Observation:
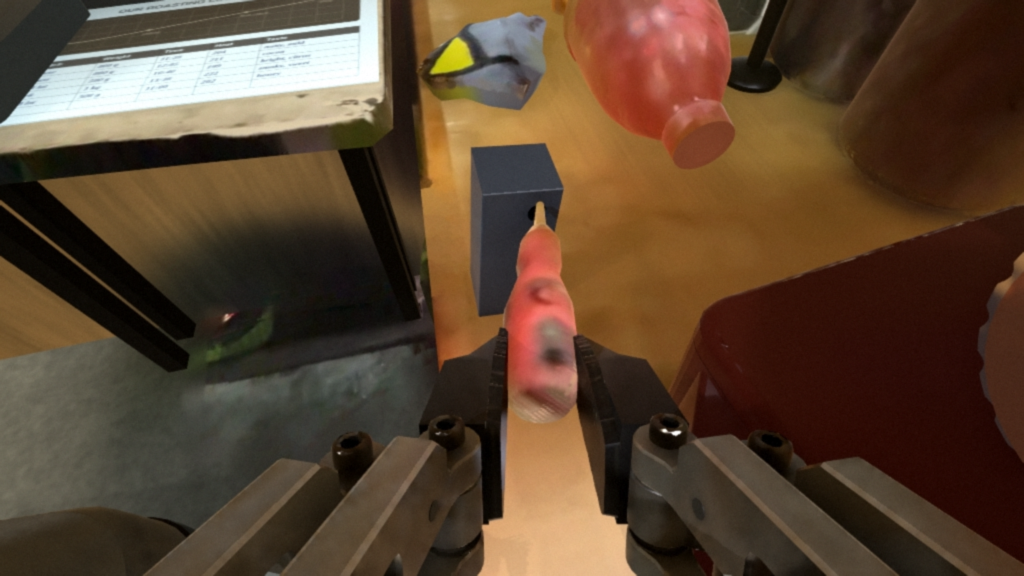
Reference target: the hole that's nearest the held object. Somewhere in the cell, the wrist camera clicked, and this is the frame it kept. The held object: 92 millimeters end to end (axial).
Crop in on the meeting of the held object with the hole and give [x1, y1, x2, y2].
[490, 150, 620, 280]
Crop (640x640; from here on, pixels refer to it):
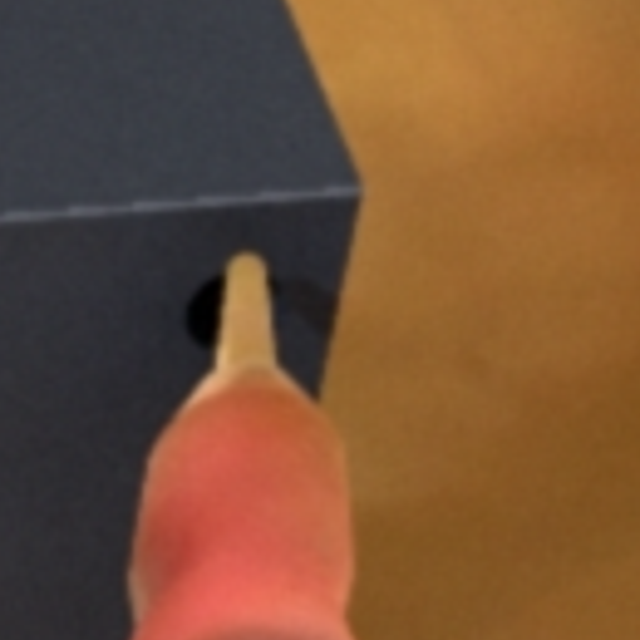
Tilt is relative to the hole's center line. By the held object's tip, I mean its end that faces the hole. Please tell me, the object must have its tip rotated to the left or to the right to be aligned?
To the left.
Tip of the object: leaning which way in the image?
Right
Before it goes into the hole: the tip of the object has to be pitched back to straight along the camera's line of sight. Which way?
Toward the lens
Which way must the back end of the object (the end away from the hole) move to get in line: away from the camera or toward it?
Away from the camera
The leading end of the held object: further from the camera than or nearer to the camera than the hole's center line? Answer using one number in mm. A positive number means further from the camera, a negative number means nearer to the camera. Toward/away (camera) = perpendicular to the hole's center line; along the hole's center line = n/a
-7
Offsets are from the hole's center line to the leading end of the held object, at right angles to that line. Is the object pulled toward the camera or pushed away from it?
pulled
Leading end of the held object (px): (246, 271)
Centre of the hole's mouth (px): (234, 312)
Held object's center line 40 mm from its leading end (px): (254, 603)
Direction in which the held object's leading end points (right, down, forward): [0.03, -0.71, 0.71]
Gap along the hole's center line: 3 mm
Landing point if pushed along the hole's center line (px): (237, 246)
